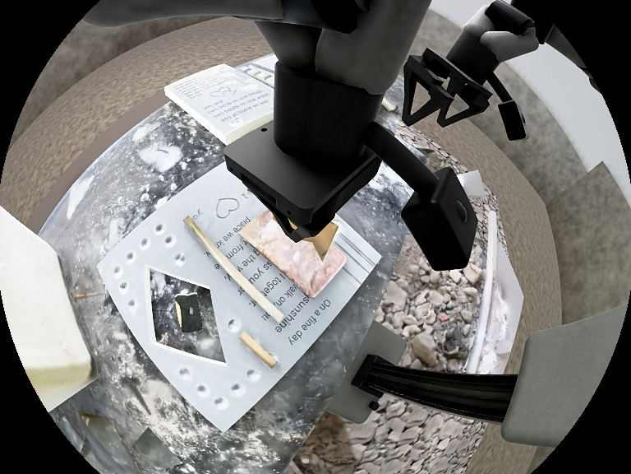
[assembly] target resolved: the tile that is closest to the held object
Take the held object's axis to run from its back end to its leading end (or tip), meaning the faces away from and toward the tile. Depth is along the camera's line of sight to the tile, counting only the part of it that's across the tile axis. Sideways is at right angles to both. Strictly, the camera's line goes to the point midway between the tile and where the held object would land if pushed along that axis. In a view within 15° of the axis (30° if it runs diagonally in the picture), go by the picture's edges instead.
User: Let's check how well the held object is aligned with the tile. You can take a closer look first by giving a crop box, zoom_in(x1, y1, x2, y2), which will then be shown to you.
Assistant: zoom_in(220, 100, 430, 310)
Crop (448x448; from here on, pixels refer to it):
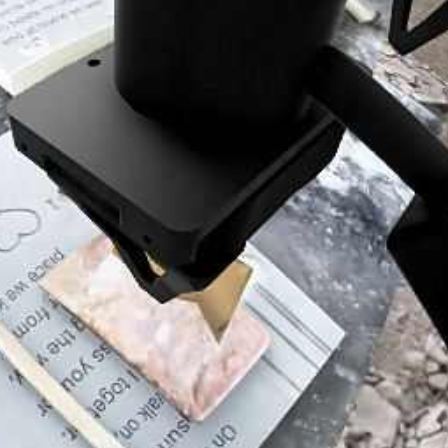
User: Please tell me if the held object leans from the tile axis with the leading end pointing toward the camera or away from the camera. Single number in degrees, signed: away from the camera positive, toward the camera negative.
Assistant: -3
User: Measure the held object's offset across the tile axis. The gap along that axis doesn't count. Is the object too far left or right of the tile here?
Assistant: right
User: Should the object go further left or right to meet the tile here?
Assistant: left
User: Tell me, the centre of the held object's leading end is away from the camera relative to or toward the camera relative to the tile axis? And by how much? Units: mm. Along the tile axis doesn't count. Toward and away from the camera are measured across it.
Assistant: 10 mm away
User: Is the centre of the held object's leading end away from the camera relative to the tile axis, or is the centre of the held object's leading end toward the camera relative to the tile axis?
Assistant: away
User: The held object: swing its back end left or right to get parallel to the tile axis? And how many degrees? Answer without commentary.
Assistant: 6° right
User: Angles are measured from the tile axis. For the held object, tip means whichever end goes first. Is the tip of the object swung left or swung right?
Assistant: It's swung right.
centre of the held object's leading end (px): (188, 263)
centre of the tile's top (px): (158, 309)
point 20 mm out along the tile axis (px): (164, 294)
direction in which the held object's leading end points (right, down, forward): [-0.16, 0.48, 0.86]
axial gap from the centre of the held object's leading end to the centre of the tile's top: 39 mm
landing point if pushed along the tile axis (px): (171, 297)
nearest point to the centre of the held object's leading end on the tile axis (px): (172, 277)
